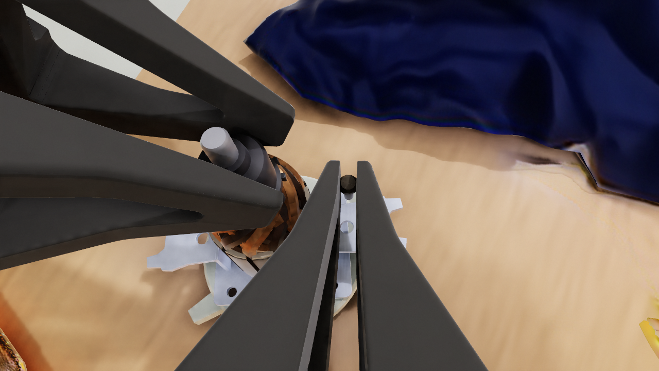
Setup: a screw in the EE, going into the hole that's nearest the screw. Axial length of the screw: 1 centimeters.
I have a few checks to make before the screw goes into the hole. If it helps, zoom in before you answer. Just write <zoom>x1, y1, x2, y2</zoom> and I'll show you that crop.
<zoom>310, 170, 410, 270</zoom>
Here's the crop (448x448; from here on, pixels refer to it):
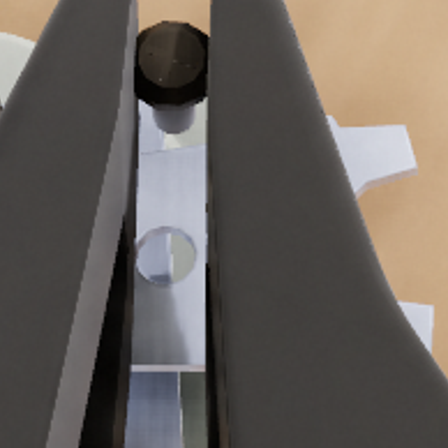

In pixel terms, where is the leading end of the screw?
[174, 117]

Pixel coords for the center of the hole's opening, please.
[164, 255]

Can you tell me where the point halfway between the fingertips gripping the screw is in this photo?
[175, 22]

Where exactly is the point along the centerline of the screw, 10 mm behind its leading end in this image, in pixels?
[171, 56]

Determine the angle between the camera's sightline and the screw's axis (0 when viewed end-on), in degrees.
21.1

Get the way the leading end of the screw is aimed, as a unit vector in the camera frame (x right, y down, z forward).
[0.06, 0.38, 0.92]

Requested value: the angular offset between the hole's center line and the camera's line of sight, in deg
21.2

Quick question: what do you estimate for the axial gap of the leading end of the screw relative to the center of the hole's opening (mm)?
13

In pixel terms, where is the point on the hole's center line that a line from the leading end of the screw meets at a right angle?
[148, 183]

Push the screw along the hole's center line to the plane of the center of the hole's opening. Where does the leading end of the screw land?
[188, 193]

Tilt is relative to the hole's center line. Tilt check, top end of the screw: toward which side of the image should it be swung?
Left

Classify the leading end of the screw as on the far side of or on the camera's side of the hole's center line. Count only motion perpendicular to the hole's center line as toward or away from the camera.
far side

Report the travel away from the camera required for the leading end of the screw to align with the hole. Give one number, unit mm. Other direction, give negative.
-4

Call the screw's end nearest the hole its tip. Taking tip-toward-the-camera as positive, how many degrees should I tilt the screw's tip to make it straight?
3.9 degrees

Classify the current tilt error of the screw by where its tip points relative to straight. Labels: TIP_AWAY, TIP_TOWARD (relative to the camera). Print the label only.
TIP_AWAY
